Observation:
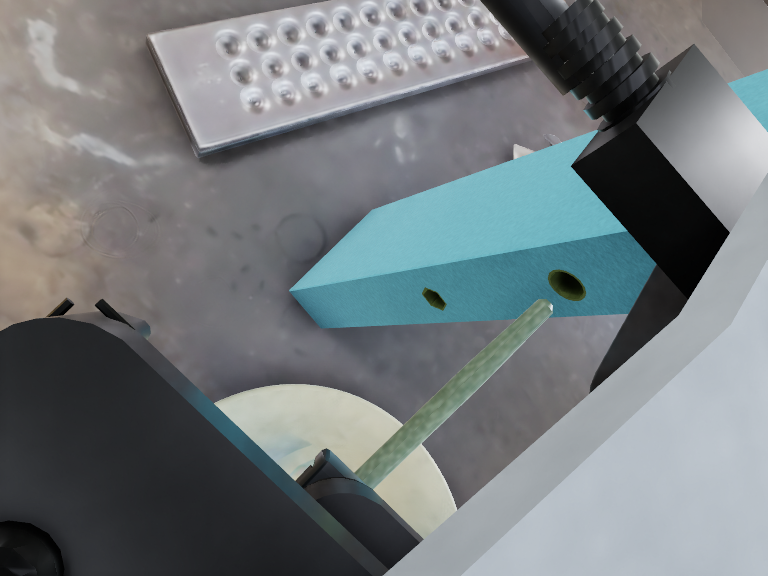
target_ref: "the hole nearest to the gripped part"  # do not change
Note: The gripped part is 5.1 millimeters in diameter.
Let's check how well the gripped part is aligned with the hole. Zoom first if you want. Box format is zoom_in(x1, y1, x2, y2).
zoom_in(490, 230, 650, 390)
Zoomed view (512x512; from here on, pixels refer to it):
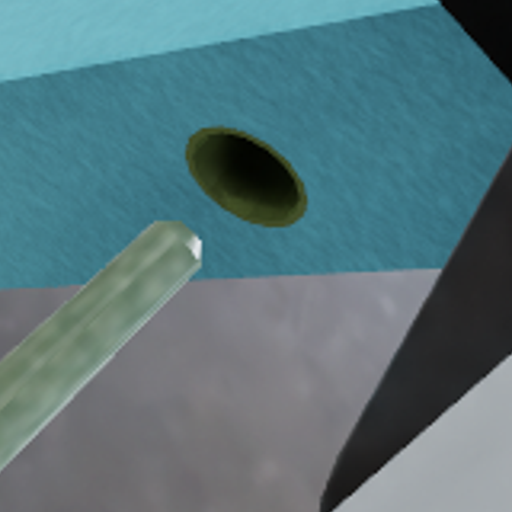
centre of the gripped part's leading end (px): (189, 232)
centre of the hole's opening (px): (245, 177)
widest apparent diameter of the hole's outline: 121 px
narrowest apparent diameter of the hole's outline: 69 px
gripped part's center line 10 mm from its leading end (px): (75, 341)
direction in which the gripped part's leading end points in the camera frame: [0.72, -0.70, -0.02]
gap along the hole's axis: 5.5 mm
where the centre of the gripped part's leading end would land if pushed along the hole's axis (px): (233, 175)
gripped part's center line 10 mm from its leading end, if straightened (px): (105, 341)
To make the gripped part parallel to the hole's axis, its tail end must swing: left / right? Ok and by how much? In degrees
right, 8°
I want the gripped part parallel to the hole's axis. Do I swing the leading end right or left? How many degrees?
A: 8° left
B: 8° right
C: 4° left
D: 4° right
A
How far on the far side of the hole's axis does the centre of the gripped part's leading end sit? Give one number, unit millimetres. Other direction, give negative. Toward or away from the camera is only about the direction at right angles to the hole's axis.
0.6
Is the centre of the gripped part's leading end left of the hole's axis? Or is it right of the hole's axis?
left
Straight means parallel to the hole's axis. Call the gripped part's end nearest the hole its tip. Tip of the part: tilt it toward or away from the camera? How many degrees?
Away, 25°
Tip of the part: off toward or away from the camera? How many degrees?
Toward, 25°
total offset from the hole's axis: 0.9 mm
